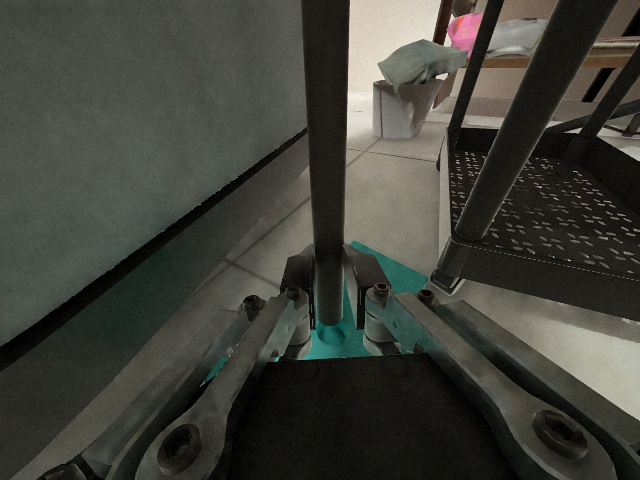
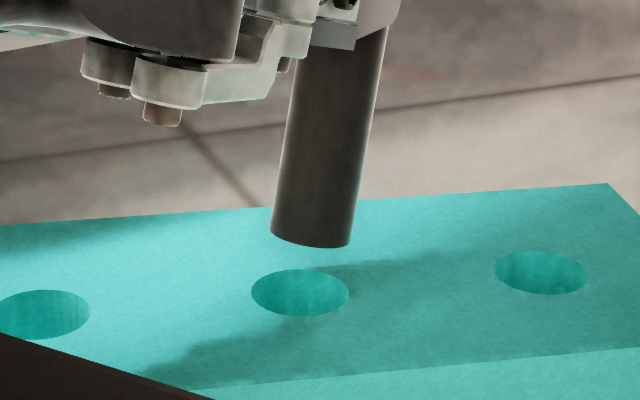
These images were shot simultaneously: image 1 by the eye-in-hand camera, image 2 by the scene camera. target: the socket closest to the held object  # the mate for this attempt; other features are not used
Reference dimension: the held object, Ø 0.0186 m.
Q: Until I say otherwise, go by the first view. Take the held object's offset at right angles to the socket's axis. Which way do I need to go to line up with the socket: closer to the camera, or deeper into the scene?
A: Closer to the camera.
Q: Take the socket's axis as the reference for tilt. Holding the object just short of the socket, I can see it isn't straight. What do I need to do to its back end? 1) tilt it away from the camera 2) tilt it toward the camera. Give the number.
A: 2
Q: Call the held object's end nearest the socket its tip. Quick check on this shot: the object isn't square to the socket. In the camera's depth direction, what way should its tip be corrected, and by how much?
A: Away from the camera, 12.9°
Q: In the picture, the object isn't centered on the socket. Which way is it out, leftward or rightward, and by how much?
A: Leftward, 1 mm
